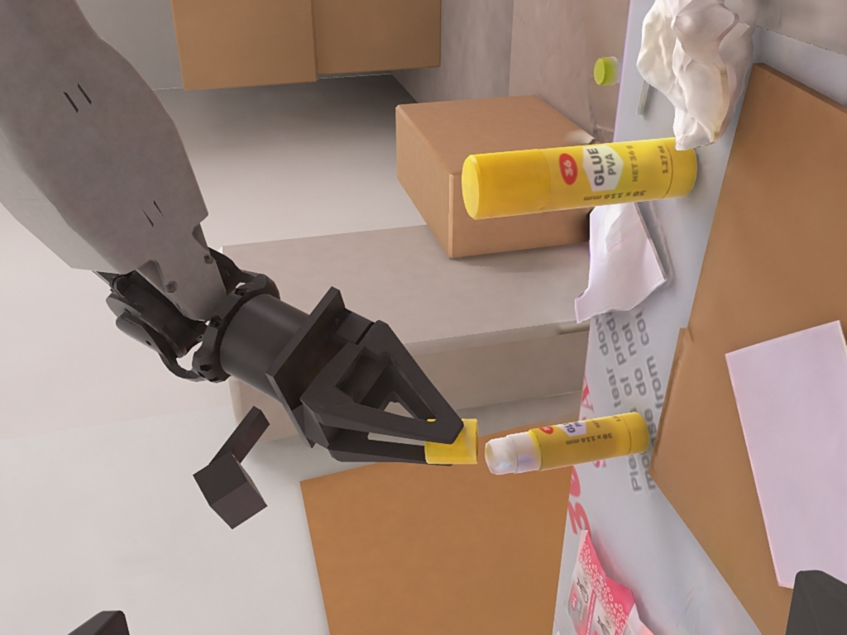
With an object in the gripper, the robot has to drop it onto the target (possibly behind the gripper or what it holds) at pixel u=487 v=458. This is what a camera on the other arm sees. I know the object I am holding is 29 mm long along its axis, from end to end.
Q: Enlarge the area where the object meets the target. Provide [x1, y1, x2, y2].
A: [410, 390, 530, 510]
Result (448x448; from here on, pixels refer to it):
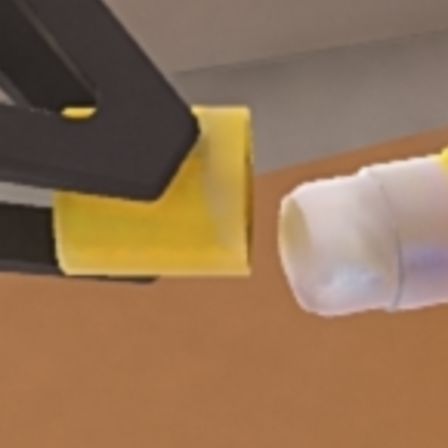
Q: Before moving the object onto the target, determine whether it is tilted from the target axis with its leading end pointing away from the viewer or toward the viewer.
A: toward
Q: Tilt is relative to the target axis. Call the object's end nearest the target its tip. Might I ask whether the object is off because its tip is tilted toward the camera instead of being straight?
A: Yes
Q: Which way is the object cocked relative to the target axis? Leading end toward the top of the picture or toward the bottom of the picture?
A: down
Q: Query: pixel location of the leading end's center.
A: (248, 191)
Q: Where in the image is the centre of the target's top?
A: (289, 254)
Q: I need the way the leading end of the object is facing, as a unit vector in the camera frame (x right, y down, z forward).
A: [0.99, -0.02, -0.11]
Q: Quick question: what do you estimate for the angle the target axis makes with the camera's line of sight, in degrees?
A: 74°
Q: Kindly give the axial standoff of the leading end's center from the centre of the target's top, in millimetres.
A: 5.1 mm
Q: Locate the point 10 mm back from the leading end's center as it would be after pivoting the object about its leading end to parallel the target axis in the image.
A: (186, 202)
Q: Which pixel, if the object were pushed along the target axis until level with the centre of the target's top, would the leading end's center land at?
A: (280, 186)
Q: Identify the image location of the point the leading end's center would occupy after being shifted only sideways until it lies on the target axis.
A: (257, 260)
